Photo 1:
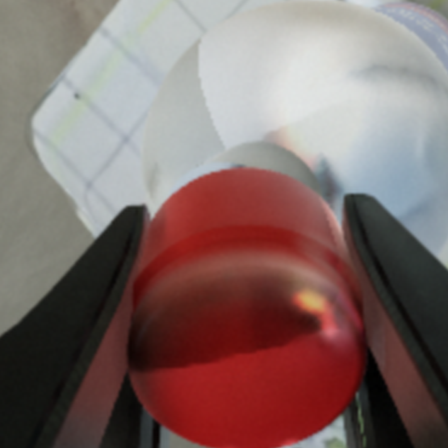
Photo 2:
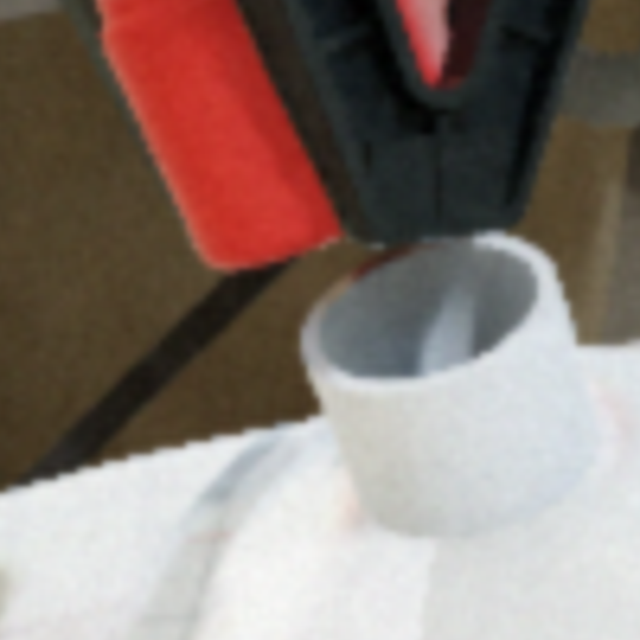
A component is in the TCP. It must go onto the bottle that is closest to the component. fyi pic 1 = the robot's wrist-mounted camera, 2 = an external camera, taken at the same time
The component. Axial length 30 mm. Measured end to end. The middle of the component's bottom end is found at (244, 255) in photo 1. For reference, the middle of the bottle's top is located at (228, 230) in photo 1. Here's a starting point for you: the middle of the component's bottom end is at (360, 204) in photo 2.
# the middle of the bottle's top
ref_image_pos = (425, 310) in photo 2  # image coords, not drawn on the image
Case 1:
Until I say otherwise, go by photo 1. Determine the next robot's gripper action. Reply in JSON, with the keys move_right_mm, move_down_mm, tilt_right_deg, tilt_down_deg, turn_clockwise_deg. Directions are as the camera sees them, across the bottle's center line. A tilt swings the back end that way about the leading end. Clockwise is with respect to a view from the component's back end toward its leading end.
{"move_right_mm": -5.8, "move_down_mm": -0.3, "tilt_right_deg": -20, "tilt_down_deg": -4, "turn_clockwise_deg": 0}
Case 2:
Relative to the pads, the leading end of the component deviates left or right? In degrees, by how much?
0 degrees
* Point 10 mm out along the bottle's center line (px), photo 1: (203, 251)
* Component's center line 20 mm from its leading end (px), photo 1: (246, 327)
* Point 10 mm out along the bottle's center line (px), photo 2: (392, 213)
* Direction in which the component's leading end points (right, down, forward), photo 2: [0.43, 0.88, 0.19]
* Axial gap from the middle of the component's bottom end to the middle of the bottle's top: 8.8 mm
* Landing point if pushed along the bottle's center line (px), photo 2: (389, 287)
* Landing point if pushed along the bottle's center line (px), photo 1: (263, 236)
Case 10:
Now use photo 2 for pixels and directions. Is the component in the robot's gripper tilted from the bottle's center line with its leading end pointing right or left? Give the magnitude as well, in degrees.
5 degrees right
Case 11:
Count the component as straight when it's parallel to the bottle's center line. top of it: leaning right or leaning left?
left
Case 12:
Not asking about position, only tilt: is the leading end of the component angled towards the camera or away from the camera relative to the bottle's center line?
Towards
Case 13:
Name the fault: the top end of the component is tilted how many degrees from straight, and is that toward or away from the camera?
20 degrees away from the camera
